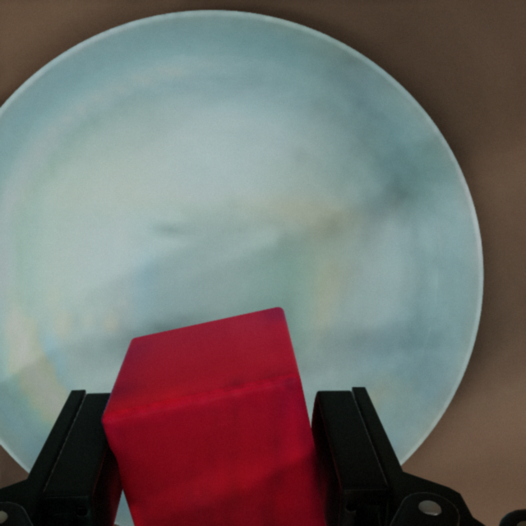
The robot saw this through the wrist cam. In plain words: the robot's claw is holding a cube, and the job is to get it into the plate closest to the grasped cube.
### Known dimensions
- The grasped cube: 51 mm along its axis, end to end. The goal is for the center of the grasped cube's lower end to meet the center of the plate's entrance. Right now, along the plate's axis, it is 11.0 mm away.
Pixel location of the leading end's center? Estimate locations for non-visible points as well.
(223, 388)
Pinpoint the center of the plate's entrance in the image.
(219, 296)
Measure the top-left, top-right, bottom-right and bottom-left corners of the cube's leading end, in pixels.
(129, 337), (282, 304), (310, 437), (168, 467)
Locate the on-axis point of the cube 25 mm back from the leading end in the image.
(222, 428)
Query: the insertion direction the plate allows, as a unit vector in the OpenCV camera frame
[-0.07, -0.18, 0.98]
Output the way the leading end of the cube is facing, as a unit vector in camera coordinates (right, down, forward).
[-0.05, -0.27, 0.96]
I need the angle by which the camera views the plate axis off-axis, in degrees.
14
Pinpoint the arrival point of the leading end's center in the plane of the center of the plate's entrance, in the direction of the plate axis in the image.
(222, 376)
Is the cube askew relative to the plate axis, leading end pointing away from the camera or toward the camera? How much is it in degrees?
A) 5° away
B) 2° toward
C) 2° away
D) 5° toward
D
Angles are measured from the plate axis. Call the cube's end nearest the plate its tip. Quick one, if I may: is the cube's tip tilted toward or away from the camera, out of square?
Toward
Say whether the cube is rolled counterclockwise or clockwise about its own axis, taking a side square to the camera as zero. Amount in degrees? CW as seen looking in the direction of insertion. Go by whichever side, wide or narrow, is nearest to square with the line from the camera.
14° counterclockwise
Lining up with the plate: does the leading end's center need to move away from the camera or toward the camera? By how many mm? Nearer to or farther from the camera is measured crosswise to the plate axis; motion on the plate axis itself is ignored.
28.3 mm toward
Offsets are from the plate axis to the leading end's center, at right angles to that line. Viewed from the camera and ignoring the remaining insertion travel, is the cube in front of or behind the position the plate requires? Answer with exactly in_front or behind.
behind
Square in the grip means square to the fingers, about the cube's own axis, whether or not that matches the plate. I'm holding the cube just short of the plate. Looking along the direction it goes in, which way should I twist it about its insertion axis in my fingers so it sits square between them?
Clockwise
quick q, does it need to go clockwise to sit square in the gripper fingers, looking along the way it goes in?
yes
